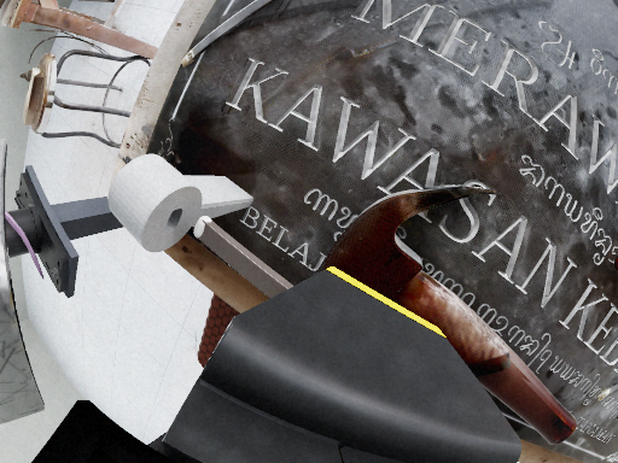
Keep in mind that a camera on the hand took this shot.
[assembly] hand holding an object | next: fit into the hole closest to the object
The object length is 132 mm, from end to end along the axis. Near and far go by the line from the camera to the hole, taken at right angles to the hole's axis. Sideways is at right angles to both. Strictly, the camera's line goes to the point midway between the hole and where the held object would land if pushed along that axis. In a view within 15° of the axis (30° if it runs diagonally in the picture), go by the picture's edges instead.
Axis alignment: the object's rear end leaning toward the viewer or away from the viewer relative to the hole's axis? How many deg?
2° toward

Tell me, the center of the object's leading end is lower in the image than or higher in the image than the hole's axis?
Higher
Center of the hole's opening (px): (173, 220)
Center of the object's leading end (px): (198, 224)
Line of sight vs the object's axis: 62°
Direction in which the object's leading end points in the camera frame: [-0.80, -0.58, 0.16]
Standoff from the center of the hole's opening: 8.5 mm
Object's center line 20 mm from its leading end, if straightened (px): (236, 255)
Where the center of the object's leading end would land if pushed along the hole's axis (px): (184, 211)
